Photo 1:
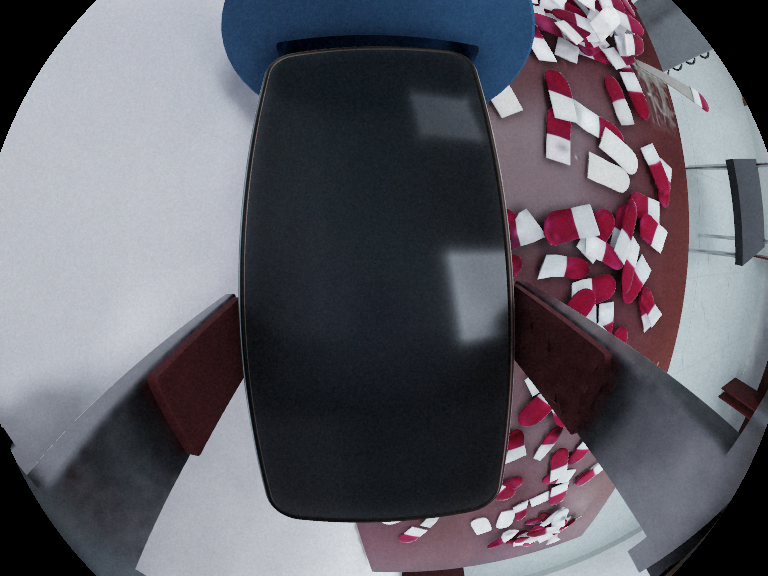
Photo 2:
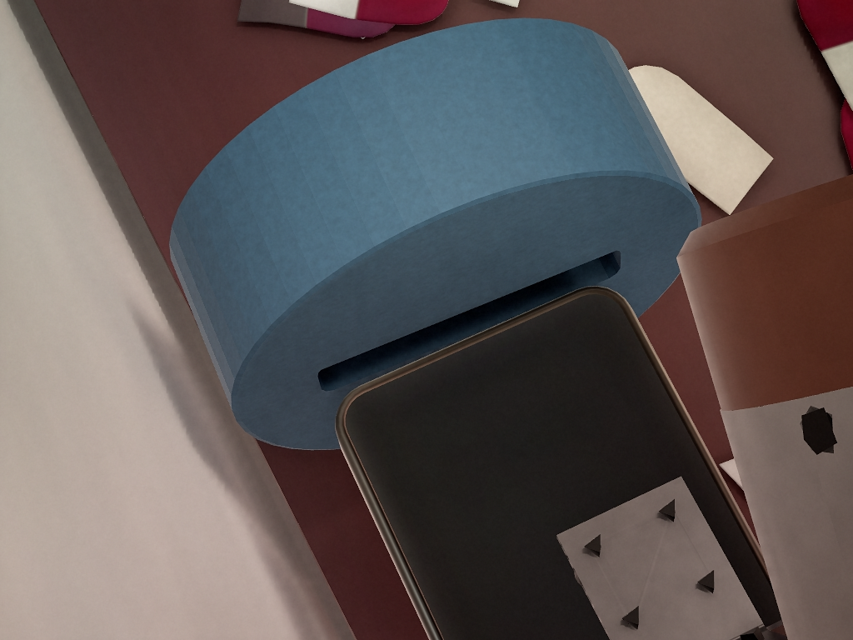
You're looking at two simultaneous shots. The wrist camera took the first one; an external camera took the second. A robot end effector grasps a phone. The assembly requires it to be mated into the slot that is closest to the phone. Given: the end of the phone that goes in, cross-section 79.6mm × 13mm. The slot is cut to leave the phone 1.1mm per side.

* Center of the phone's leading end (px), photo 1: (370, 55)
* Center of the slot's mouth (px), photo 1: (377, 48)
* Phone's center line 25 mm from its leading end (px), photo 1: (371, 98)
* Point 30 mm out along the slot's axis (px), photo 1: (377, 97)
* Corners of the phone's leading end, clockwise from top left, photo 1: (280, 53), (460, 49), (453, 69), (287, 73)
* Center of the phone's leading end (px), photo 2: (469, 343)
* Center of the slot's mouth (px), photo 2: (471, 321)
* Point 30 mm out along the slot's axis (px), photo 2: (518, 424)
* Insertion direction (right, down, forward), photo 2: [-0.38, -0.84, 0.39]
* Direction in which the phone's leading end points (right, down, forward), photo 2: [-0.41, -0.83, 0.38]
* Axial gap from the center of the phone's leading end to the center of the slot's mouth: 5.4 mm
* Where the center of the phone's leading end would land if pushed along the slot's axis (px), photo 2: (461, 325)
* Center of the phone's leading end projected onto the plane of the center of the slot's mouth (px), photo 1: (370, 47)
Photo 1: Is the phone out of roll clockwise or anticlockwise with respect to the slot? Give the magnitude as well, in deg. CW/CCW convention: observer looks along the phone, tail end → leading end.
Anticlockwise, 1 deg
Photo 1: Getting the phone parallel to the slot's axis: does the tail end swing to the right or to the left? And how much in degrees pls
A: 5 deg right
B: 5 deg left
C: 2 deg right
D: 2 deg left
D
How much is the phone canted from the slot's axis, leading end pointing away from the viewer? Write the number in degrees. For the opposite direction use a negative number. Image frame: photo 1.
-1
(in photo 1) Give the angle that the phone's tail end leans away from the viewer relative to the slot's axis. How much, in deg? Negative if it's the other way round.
1
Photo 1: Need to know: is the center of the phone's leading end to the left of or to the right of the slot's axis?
Left
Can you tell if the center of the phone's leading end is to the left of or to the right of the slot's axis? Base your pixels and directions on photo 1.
Left
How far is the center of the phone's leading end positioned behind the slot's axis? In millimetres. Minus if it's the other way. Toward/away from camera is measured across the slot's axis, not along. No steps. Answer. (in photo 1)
-0.5
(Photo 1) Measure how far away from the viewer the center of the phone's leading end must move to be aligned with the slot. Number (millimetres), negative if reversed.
0.5
